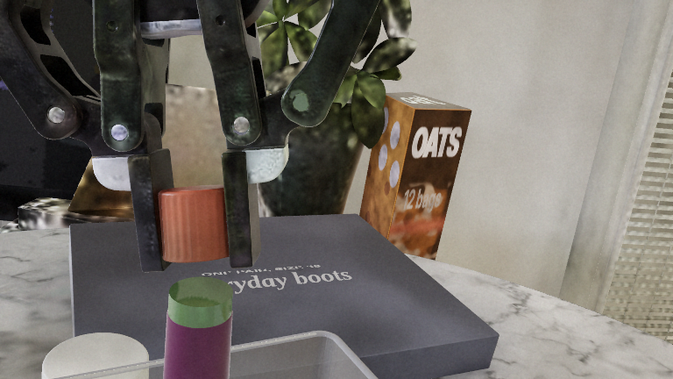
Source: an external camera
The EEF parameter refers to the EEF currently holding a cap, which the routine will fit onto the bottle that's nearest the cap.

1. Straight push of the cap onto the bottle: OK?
Not yet. Swing the cap's rear end 7° right and 15° to the near side, pivoting on its bottom. Shift the cap 0.8 mm right and 1.3 mm to the near side. Then guide it straight on.
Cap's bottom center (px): [201, 255]
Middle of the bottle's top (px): [201, 291]
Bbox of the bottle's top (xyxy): [168, 276, 233, 307]
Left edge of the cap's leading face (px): [162, 258]
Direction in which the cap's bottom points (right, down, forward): [0.05, 1.00, 0.09]
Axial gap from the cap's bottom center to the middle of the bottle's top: 12.3 mm
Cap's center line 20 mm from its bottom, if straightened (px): [204, 197]
